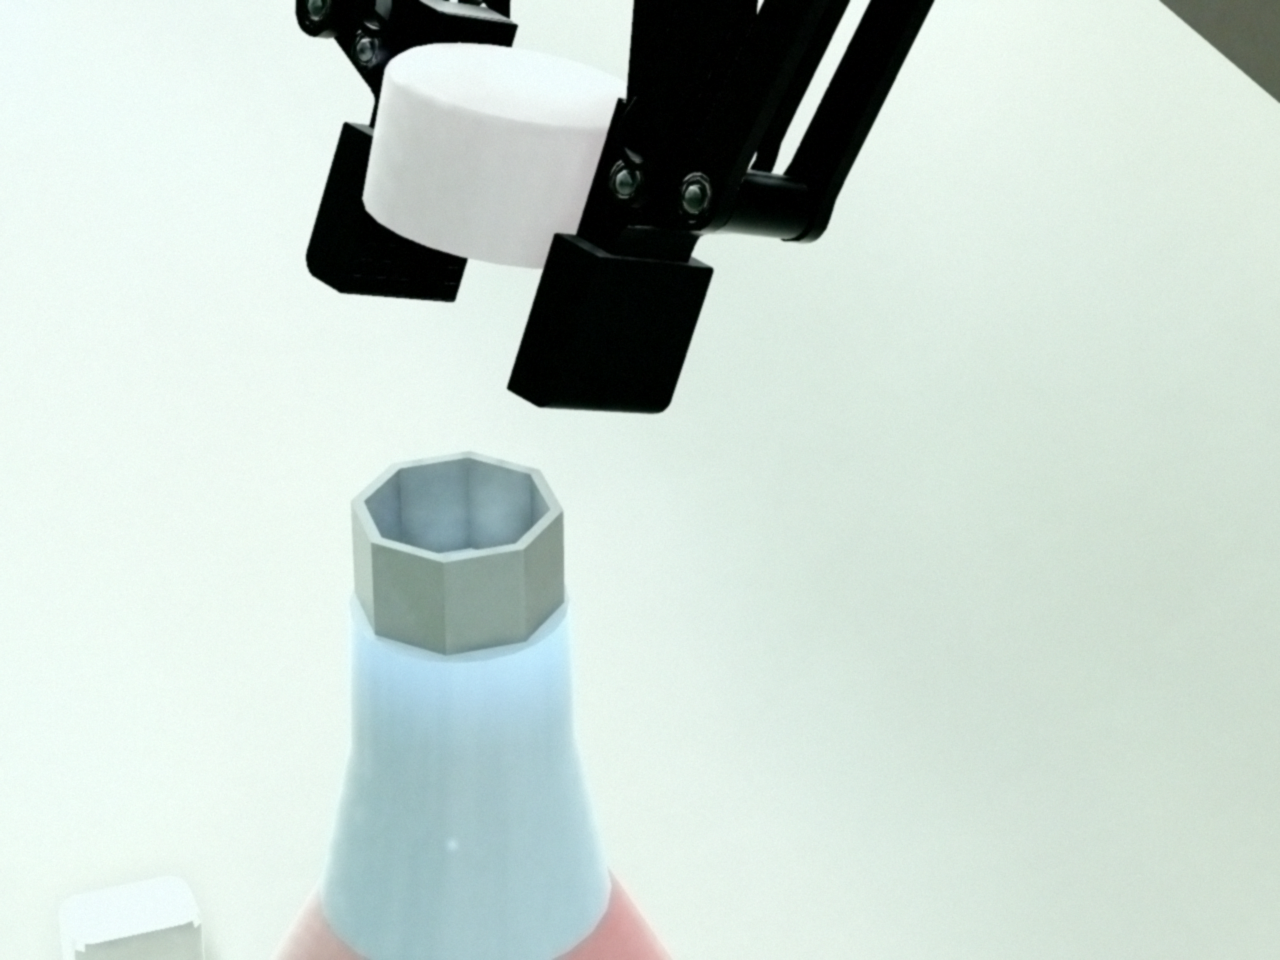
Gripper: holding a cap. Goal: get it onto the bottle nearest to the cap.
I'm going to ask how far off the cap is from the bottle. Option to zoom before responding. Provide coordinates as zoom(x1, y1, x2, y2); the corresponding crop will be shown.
zoom(130, 0, 820, 690)
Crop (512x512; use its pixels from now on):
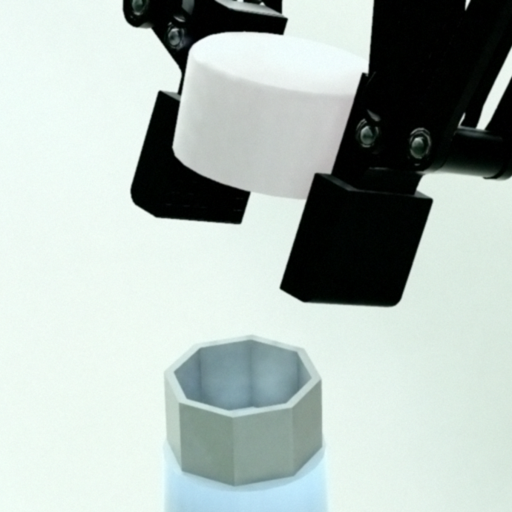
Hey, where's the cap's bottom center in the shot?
(271,163)
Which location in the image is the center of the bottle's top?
(242,375)
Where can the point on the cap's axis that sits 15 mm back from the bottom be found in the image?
(289,68)
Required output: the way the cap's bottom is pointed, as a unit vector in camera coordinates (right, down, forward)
[-0.18, 0.91, 0.36]
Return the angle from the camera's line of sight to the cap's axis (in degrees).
72°
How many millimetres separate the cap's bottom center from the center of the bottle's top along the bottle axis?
37.3 mm
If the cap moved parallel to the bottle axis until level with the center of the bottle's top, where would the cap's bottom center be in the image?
(276,376)
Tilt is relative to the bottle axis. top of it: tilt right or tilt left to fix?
left
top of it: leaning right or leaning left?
right
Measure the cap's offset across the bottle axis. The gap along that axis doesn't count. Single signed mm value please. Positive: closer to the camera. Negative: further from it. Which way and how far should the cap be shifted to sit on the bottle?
-0.8
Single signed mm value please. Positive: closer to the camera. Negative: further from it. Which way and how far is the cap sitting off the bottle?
0.8
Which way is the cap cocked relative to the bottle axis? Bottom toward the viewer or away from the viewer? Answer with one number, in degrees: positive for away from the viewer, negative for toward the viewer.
-9
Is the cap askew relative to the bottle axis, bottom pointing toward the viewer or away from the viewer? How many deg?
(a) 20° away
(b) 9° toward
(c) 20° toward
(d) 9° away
b
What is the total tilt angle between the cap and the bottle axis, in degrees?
14°
